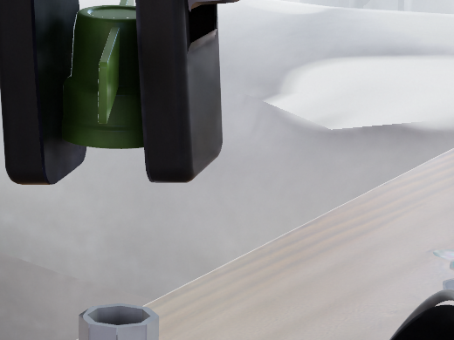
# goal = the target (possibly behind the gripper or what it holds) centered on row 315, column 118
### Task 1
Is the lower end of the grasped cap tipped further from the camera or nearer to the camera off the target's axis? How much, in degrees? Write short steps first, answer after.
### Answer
If it were straight, the grasped cap would be seen about 76° from end-on
It's seen about 75° from end-on
Its top leans 76 - 75 = 1° nearer to the camera, so its lower end points further from the camera
Answer: 1 degree further
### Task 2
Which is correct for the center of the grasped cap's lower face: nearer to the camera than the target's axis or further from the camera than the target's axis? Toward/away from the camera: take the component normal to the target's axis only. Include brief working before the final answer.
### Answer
Lower end at [116, 136], target at [118, 315]
Gap along the axis ≈ 28.3 mm
Pushed straight on, it lands at [114, 309]
Its miss has a component of 5.7 px further from the camera
Scale that way ≈ 1.93 px/mm
Offset = 5.7 / 1.93 = 3.0 mm
Answer: further
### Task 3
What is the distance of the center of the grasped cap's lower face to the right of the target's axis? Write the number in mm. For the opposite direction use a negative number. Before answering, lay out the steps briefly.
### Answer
Lower end at [116, 136], target at [118, 315]
Gap along the axis ≈ 28.3 mm
Pushed straight on, it lands at [114, 309]
Its miss has a component of 4.2 px to the left
Scale that way ≈ 6.36 px/mm
Offset = 4.2 / 6.36 = 0.7 mm
Answer: -0.7
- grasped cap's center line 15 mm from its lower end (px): [118, 43]
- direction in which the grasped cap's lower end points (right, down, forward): [-0.05, 0.97, 0.24]
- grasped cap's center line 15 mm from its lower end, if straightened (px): [117, 42]
